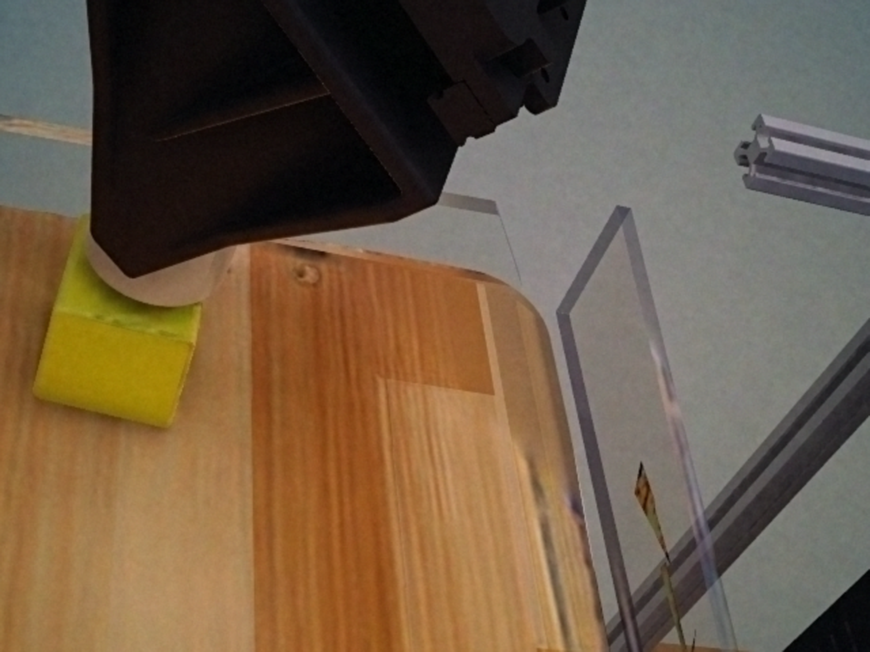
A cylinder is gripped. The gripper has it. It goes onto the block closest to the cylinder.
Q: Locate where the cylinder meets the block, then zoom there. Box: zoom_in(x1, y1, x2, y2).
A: zoom_in(0, 120, 340, 460)
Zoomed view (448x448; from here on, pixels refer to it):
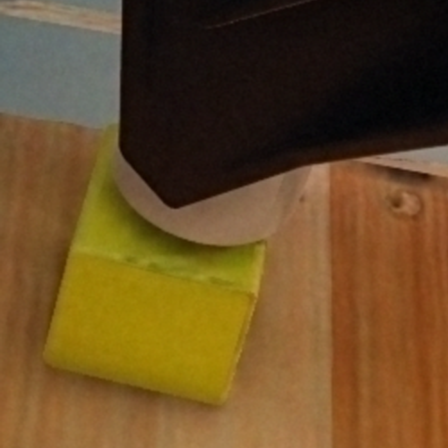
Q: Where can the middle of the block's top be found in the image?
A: x=182, y=203
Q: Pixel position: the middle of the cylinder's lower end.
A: x=205, y=178
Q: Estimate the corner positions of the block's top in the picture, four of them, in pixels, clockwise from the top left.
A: x=107, y=118, x=280, y=162, x=260, y=292, x=73, y=248
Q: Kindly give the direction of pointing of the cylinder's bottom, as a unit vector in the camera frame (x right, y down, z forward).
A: [-0.37, 0.65, 0.66]
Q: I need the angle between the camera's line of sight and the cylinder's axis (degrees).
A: 46.3 degrees
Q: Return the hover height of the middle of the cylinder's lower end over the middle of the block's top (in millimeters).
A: 5.8 mm
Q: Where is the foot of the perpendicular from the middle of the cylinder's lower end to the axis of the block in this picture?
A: x=189, y=177
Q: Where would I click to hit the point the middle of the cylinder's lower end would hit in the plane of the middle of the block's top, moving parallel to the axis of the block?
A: x=197, y=204
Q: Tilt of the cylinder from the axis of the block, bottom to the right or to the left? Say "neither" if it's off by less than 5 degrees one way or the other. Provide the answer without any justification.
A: neither
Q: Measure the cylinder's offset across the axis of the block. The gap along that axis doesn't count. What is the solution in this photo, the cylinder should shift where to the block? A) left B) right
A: A
